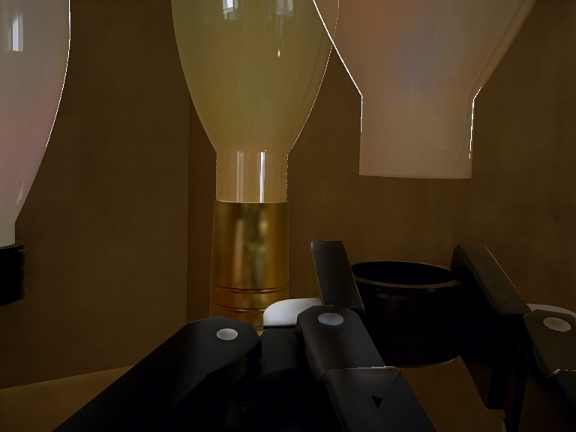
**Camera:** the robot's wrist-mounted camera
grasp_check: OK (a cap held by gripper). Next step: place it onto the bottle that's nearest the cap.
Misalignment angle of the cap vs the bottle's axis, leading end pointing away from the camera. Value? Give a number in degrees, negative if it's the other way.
-2

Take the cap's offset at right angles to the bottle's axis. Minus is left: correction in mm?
2.1 mm

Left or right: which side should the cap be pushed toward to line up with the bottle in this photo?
right

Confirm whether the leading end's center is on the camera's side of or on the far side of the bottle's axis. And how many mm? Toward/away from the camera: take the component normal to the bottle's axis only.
Unclear from this view: somewhere between 15.0 mm to the camera's side and 13.0 mm to the far side. I'd look again from closer, or from another side.
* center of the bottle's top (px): [414, 176]
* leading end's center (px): [401, 272]
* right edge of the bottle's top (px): [471, 177]
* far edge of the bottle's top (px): [414, 174]
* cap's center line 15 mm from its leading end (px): [397, 334]
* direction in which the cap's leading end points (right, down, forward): [0.03, -0.99, -0.14]
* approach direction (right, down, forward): [0.03, -1.00, -0.10]
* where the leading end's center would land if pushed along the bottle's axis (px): [405, 175]
